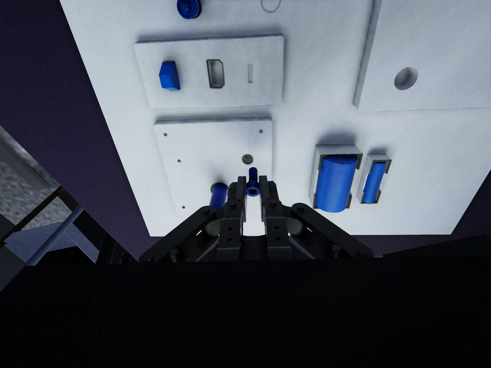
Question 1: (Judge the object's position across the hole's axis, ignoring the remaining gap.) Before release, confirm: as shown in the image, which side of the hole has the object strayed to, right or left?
Right
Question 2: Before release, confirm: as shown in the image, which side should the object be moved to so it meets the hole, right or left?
Left
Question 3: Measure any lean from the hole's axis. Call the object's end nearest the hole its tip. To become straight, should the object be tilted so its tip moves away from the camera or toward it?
It should be tilted so its tip moves away from the camera.
